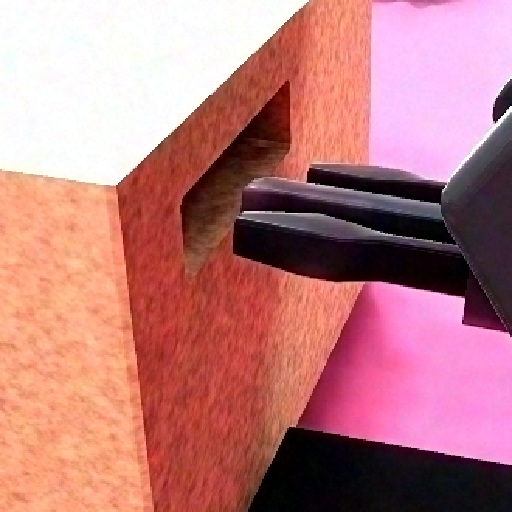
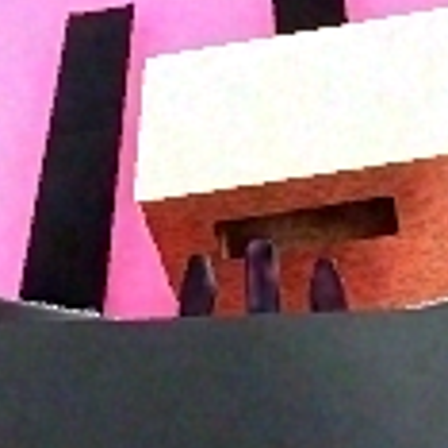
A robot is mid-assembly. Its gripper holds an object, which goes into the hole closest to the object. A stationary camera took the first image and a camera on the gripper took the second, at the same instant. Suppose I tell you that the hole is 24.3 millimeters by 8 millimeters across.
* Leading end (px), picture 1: (248, 198)
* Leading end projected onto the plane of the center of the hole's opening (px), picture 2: (260, 229)

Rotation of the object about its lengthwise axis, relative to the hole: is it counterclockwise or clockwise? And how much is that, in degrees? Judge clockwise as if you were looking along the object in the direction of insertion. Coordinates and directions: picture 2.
Clockwise, 15°

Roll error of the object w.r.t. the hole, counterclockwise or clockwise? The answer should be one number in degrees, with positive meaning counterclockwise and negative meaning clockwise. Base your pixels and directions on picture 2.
-15
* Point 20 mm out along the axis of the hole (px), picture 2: (317, 357)

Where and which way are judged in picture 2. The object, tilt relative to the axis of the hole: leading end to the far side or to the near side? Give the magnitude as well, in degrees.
Near side, 1°
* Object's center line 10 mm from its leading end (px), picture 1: (365, 218)
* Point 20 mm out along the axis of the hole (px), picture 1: (463, 202)
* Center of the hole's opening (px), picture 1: (243, 171)
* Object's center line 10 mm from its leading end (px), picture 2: (263, 310)
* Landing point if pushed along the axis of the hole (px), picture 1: (214, 193)
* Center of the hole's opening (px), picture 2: (306, 228)
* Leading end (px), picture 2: (261, 247)
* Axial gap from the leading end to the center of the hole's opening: 2.9 mm

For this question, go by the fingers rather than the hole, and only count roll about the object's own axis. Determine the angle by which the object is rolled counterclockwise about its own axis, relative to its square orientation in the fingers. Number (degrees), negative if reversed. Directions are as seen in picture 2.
-6

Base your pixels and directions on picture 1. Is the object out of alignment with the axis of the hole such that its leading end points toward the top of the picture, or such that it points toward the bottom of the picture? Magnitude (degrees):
Up, 1°
